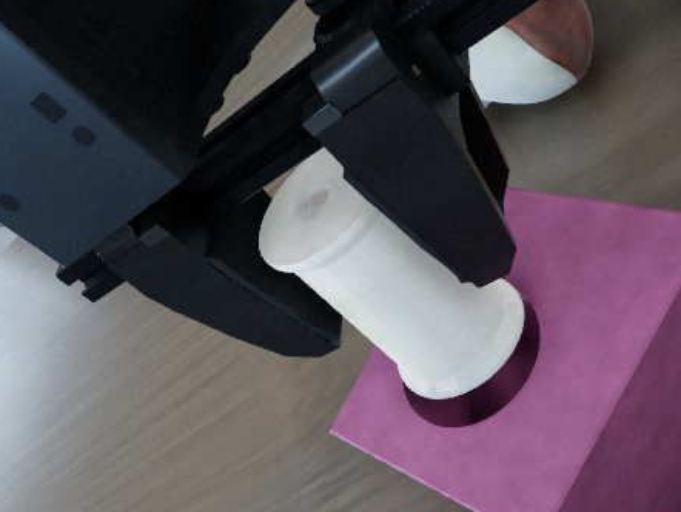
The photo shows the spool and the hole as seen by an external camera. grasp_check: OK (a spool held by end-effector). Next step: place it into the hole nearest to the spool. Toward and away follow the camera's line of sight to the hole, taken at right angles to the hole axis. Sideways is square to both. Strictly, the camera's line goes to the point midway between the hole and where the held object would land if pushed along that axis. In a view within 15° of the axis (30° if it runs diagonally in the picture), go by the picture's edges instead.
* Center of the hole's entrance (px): (467, 354)
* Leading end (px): (460, 338)
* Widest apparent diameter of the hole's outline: 159 px
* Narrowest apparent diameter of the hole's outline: 119 px
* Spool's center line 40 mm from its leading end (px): (345, 224)
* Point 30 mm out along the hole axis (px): (383, 293)
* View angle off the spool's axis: 48.0°
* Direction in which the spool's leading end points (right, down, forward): [0.67, 0.47, 0.58]
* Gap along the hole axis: 2.5 mm
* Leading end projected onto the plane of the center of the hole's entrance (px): (466, 343)
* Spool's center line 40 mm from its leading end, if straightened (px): (342, 250)
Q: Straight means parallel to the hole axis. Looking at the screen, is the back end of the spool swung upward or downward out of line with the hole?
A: upward
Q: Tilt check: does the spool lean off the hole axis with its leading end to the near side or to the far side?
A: Near side
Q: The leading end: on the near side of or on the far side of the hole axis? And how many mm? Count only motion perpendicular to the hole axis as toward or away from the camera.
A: Far side, 2.1 mm
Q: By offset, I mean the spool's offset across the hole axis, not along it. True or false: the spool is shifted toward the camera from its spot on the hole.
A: False
